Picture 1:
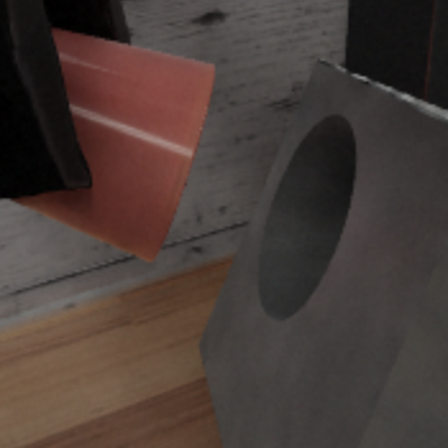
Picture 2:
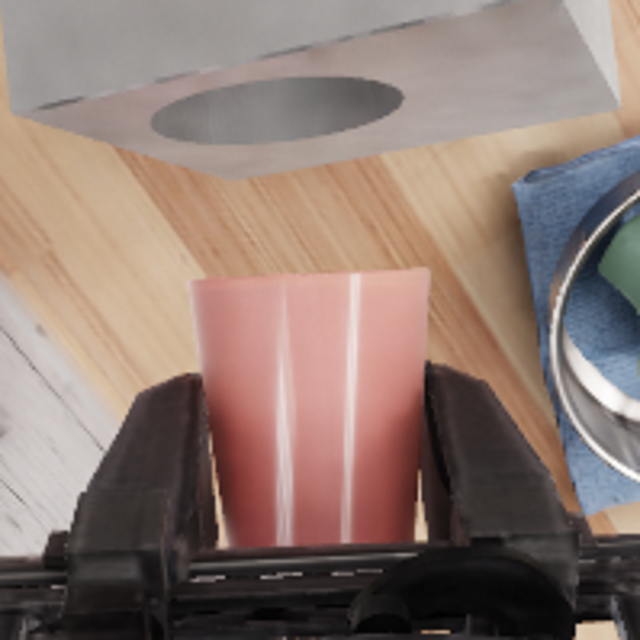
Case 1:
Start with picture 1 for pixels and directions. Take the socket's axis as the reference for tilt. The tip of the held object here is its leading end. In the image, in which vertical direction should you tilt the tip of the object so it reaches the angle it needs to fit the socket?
Down

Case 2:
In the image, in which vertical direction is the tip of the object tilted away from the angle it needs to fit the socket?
Up

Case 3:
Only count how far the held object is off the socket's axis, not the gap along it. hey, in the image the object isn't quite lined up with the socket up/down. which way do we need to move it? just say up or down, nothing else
down

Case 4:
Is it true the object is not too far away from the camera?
Yes

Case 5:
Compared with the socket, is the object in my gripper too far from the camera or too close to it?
It's too close to the camera.

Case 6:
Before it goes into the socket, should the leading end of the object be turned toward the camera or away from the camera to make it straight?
away

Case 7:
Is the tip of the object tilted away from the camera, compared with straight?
No
